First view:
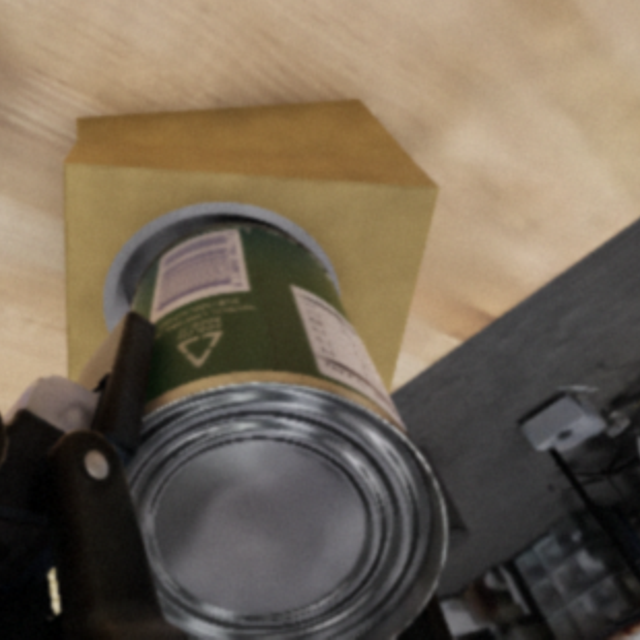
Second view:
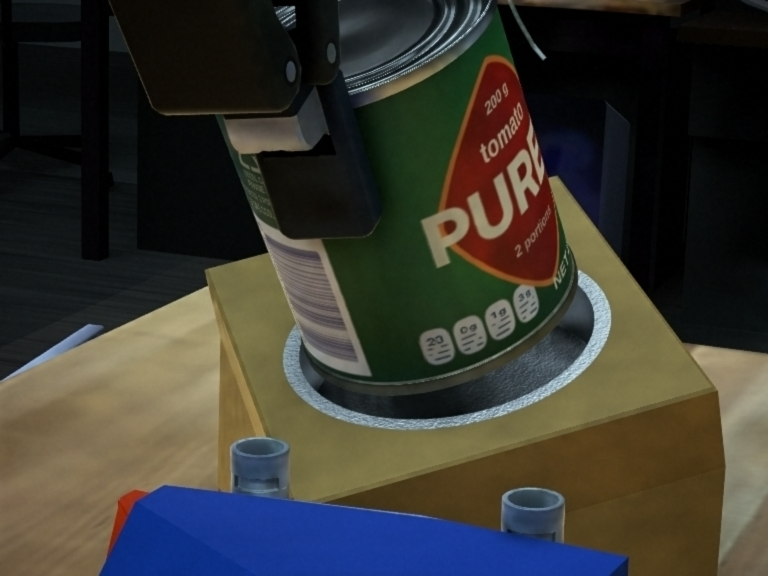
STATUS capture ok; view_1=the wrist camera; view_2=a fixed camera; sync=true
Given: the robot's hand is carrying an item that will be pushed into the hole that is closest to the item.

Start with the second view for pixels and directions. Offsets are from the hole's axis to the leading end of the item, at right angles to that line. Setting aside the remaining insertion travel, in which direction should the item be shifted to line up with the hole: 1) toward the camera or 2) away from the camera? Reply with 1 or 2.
1
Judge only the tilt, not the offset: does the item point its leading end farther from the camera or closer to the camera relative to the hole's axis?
farther
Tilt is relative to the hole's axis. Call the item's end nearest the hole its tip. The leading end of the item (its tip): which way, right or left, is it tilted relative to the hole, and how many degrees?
Right, 7.4°
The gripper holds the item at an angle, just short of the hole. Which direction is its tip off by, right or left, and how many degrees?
Right, 7.4 degrees
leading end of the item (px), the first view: (234, 320)
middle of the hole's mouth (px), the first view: (220, 308)
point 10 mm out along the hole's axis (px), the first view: (221, 329)
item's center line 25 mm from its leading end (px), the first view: (240, 369)
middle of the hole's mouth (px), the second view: (445, 333)
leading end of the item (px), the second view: (439, 306)
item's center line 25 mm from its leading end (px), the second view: (409, 218)
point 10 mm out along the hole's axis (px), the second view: (439, 296)
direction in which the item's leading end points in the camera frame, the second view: [0.29, 0.80, 0.52]
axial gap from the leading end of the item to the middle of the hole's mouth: 4.6 mm
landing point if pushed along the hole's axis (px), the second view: (442, 323)
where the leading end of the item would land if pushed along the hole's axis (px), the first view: (233, 310)
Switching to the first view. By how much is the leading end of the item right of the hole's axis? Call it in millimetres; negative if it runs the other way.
+4.3
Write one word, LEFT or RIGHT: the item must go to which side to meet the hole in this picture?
LEFT
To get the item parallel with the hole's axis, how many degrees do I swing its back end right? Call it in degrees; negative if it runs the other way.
-0.7
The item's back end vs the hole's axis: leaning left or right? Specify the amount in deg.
0.7 deg right
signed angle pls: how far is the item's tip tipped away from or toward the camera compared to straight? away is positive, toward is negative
+7.6°
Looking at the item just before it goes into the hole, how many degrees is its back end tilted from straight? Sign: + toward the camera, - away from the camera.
+7.6°
